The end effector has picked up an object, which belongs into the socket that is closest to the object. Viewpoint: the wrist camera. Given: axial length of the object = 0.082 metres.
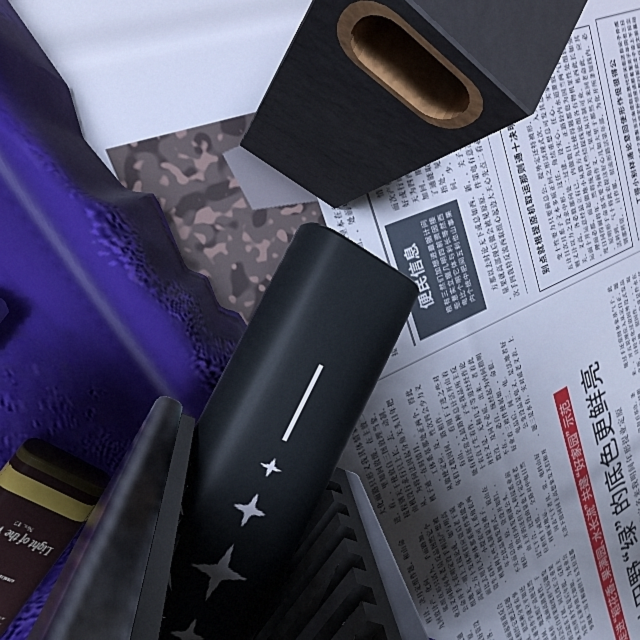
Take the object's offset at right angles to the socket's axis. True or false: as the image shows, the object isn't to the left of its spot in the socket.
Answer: True

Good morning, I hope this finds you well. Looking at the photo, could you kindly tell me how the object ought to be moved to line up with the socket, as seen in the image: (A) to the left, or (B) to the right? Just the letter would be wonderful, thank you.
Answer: A

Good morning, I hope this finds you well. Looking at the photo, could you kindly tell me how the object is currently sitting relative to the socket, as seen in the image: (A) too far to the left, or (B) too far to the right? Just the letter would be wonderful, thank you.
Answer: B
